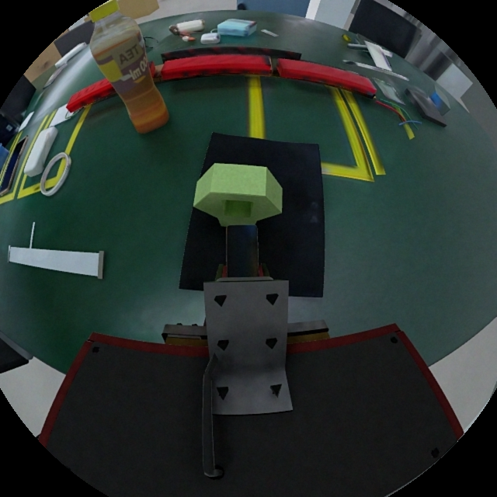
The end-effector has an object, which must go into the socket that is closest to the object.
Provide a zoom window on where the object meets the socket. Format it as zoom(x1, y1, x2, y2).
zoom(180, 180, 300, 300)
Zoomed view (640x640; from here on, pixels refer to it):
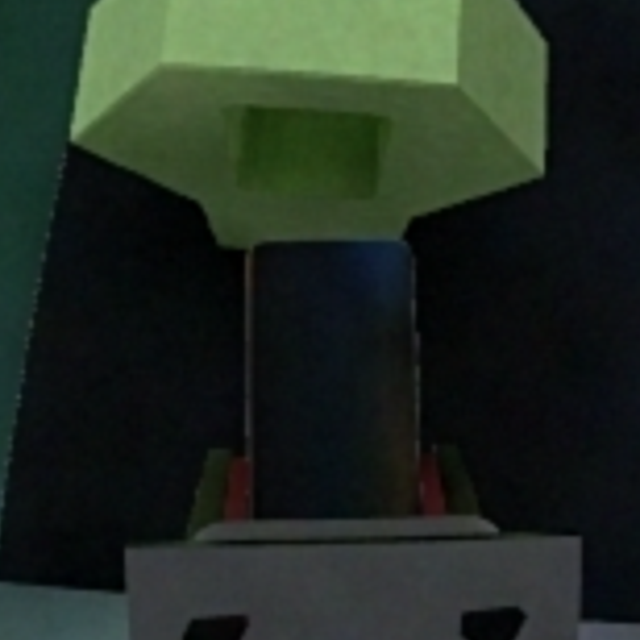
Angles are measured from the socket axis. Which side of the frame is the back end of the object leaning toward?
Right
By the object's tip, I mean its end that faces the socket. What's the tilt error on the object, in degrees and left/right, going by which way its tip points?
5° left
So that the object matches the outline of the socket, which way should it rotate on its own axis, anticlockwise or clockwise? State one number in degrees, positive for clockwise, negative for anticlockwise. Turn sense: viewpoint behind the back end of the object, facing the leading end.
1
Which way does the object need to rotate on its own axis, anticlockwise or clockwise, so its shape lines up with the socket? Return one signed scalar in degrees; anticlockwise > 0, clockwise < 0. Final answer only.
-1
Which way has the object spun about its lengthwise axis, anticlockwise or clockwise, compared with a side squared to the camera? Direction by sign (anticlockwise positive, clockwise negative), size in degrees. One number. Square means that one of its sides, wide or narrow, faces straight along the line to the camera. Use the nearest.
-1
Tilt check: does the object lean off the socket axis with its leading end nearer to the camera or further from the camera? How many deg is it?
0°
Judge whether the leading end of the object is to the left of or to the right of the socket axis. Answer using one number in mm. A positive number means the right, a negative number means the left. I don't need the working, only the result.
5
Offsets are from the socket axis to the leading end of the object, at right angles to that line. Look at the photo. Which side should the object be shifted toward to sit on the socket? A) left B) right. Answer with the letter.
A
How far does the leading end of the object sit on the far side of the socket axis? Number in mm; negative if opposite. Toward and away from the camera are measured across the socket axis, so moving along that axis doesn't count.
0
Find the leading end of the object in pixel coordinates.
[328, 266]
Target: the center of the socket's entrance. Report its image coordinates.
[306, 157]
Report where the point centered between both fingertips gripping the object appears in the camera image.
[333, 518]
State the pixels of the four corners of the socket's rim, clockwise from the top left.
[219, 103], [395, 116], [374, 200], [237, 190]
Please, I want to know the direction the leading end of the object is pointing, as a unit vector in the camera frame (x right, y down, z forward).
[-0.02, -0.99, 0.12]
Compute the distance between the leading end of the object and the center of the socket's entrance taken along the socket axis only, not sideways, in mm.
18
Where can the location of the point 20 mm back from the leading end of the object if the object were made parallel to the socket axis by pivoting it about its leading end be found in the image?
[319, 389]
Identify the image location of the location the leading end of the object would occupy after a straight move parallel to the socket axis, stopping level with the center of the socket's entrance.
[336, 159]
